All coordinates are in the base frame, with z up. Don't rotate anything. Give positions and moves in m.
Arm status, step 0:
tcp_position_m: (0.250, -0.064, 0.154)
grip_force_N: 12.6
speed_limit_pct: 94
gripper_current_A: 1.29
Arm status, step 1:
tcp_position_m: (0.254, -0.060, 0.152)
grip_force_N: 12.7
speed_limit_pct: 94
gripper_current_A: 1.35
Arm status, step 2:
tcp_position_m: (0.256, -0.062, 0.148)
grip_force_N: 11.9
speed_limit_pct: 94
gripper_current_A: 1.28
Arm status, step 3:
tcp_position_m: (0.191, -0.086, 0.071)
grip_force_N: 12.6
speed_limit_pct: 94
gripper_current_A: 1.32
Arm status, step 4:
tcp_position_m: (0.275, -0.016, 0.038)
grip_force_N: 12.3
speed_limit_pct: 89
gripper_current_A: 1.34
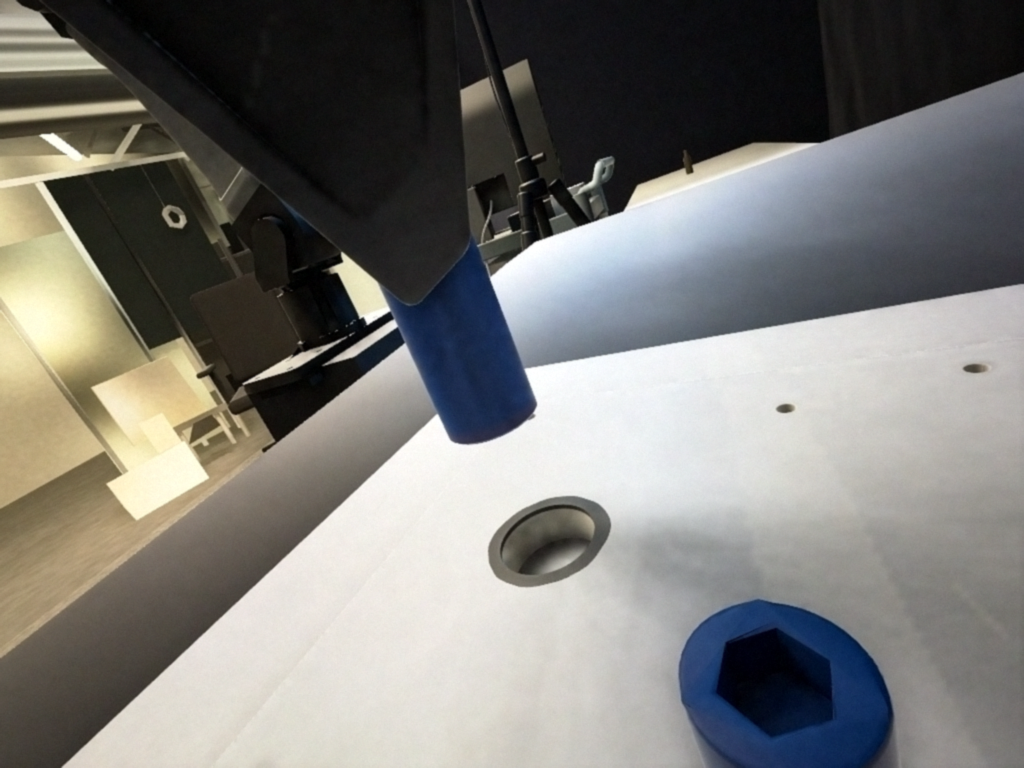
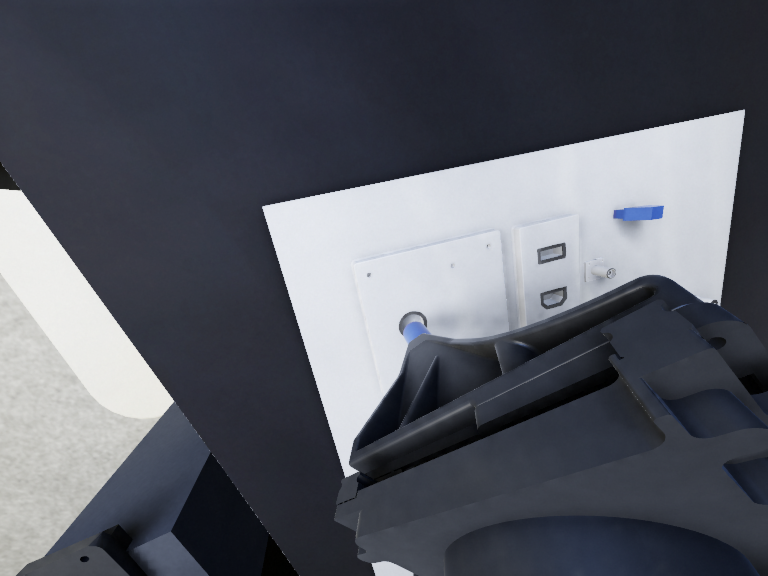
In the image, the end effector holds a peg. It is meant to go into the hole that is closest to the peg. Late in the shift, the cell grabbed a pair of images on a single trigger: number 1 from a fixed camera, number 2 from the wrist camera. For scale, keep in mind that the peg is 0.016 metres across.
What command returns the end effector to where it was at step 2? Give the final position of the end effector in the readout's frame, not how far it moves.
(0.256, -0.062, 0.148)

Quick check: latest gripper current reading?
1.34 A
